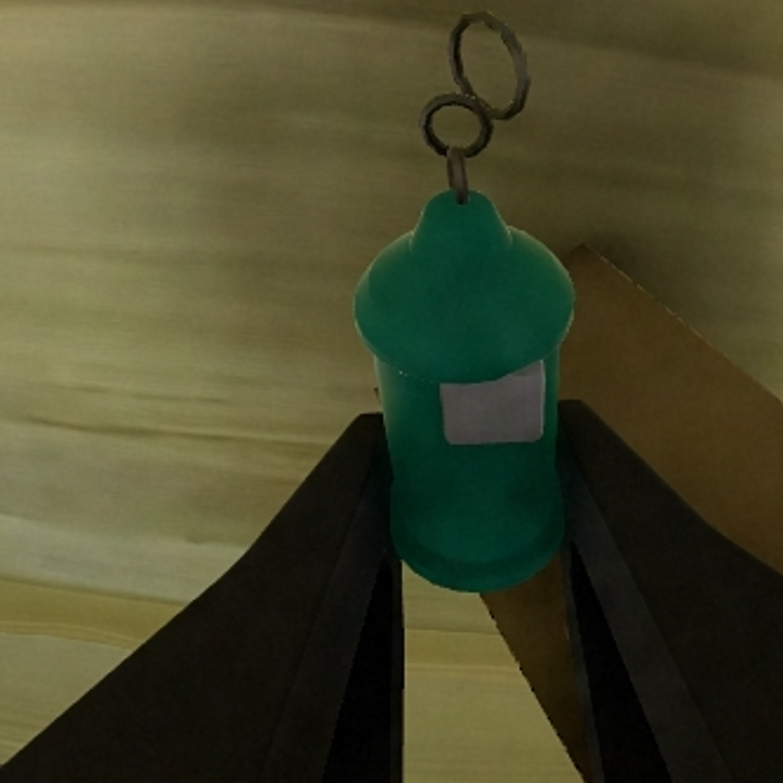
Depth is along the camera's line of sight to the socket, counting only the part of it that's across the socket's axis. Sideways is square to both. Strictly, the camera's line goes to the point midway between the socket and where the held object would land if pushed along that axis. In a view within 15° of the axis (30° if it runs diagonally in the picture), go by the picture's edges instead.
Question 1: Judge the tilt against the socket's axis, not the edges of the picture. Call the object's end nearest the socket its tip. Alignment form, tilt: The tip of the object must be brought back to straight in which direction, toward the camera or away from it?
The tip must be brought back 15° toward the camera.
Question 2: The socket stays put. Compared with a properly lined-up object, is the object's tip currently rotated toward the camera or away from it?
The tip is rotated 15° away from the camera.
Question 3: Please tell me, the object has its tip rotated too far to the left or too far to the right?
Too far to the left.
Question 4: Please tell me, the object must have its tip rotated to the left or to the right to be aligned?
To the right.
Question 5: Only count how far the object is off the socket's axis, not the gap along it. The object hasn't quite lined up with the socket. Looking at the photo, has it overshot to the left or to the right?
It has overshot to the left.
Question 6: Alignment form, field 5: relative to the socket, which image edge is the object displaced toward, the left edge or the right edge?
Left edge
